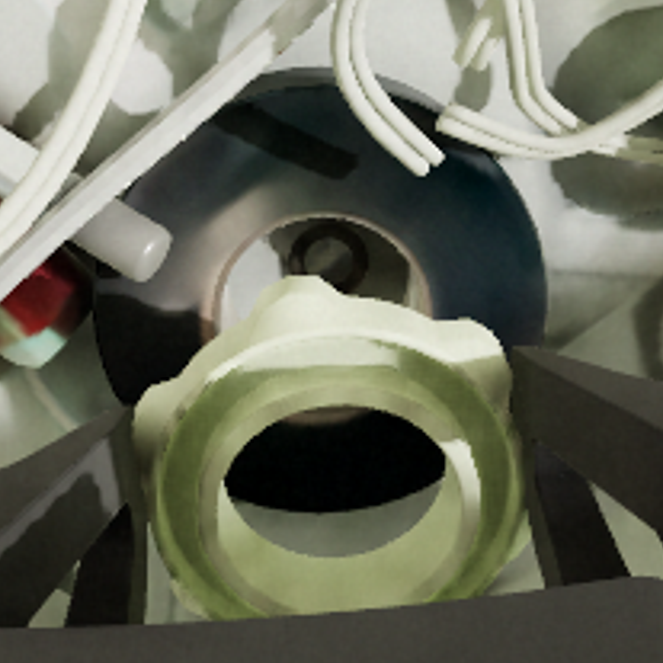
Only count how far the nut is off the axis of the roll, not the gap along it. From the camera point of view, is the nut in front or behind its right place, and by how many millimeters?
Behind, 5.3 mm
